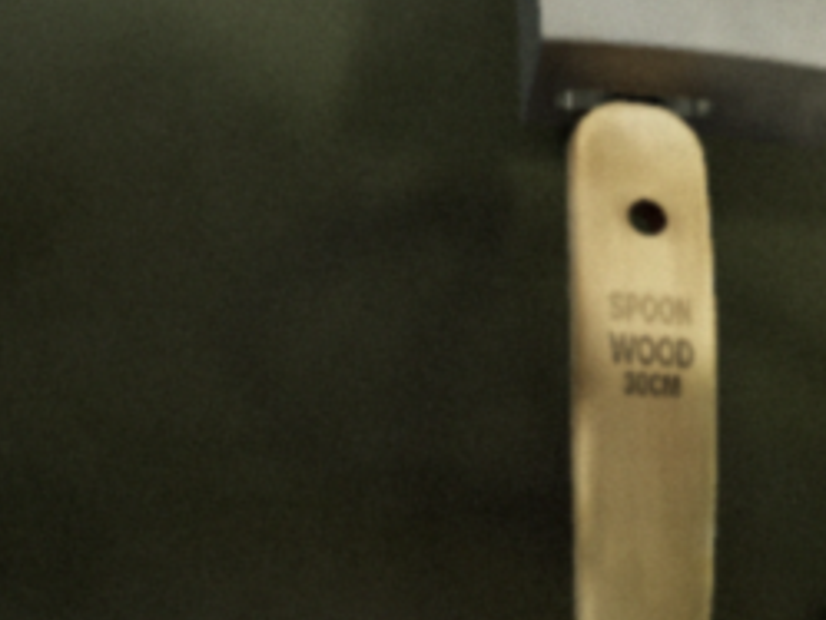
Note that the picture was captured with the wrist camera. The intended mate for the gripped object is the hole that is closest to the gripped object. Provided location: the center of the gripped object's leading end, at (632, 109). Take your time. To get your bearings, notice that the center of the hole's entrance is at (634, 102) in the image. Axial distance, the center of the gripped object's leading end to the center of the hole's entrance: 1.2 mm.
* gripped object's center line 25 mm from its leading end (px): (640, 250)
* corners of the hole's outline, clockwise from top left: (565, 90), (709, 101), (697, 117), (559, 107)
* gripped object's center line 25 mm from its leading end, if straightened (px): (637, 254)
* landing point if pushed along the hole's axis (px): (632, 102)

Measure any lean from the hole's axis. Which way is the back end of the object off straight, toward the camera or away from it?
Toward the camera, by 4°.

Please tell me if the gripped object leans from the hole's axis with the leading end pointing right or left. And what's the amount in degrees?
1° left

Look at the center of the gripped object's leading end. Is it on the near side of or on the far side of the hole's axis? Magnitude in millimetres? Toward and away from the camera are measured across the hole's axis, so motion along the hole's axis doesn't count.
0.1 mm to the near side
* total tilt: 4°
